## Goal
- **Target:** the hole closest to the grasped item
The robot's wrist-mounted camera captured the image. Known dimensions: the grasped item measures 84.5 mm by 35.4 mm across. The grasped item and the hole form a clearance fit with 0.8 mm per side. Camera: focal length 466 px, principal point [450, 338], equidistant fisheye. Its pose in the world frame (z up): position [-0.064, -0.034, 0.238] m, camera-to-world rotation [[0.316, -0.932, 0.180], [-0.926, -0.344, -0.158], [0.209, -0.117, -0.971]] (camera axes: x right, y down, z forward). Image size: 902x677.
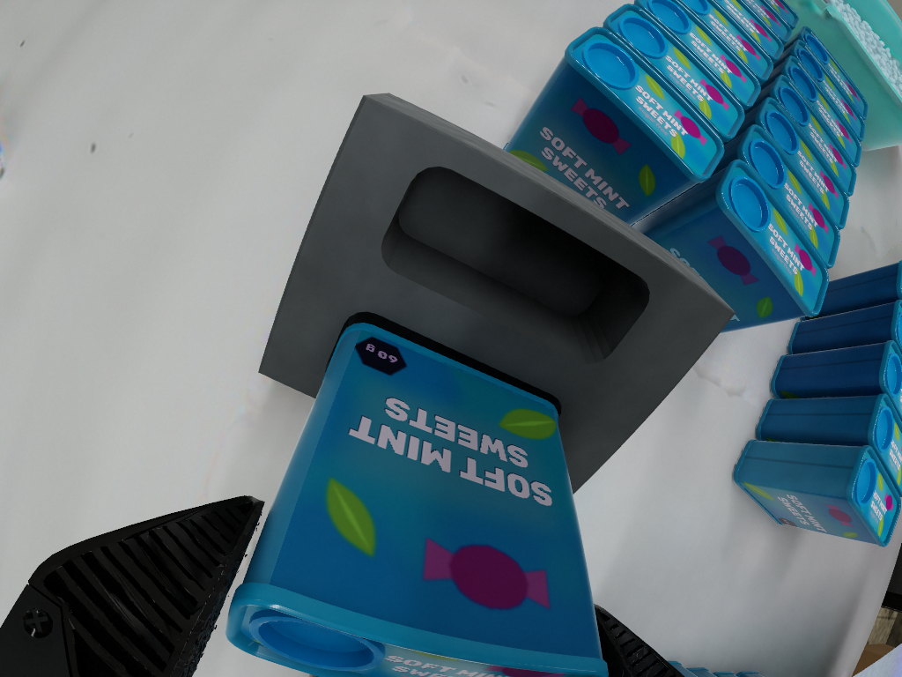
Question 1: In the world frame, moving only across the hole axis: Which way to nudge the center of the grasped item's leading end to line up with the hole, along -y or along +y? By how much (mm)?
-y, 0.1 mm

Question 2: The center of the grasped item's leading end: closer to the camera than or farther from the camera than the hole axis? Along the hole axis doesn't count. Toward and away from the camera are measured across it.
farther

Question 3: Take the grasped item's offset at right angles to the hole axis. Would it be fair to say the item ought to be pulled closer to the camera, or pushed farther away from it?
pulled

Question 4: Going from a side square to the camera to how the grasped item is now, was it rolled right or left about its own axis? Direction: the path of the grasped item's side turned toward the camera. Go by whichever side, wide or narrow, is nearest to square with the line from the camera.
right

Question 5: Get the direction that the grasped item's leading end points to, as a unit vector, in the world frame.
[0.64, 0.01, -0.77]

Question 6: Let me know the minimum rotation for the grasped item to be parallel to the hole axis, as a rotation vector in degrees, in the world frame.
[0, -1, 0]

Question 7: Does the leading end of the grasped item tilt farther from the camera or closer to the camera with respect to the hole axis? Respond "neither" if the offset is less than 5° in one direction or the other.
neither

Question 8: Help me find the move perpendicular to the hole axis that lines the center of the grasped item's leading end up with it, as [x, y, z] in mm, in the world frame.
[1.5, -0.1, 1.3]

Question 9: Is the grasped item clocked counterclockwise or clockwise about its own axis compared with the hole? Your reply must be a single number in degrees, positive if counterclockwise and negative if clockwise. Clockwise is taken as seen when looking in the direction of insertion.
1

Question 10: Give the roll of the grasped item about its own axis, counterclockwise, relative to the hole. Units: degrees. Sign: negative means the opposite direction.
1

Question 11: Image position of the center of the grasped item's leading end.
[442, 401]

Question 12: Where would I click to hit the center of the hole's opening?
[444, 394]

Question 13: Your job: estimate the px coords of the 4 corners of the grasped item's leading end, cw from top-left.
[349, 314], [566, 408], [516, 468], [318, 390]

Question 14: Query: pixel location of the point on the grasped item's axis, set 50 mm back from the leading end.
[433, 510]

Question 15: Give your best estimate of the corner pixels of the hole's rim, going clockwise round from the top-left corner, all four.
[353, 303], [571, 403], [518, 465], [318, 382]

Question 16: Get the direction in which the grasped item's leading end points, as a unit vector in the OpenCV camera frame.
[0.03, -0.50, 0.86]

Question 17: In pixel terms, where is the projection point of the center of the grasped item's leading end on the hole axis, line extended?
[444, 397]

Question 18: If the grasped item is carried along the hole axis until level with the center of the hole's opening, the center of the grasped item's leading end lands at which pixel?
[442, 398]

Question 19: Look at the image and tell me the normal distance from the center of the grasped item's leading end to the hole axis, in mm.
2.0 mm
